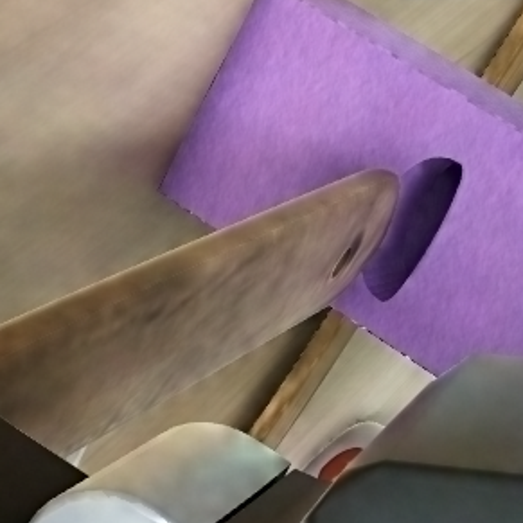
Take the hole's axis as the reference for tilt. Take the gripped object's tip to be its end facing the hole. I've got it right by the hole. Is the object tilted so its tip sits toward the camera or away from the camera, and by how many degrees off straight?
Tip away from the camera, 2.1°
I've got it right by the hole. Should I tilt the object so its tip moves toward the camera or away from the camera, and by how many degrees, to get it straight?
Tip toward the camera, 2.1°
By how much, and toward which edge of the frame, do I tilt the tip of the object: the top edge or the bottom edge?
5.5° toward the bottom edge
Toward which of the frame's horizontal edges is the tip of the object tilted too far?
Toward the top edge
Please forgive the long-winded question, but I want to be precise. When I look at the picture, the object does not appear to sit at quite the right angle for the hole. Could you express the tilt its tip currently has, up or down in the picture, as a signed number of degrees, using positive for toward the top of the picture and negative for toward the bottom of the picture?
+5.5°
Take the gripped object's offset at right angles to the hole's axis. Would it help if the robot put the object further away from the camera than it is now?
No
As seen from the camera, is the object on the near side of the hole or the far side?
far
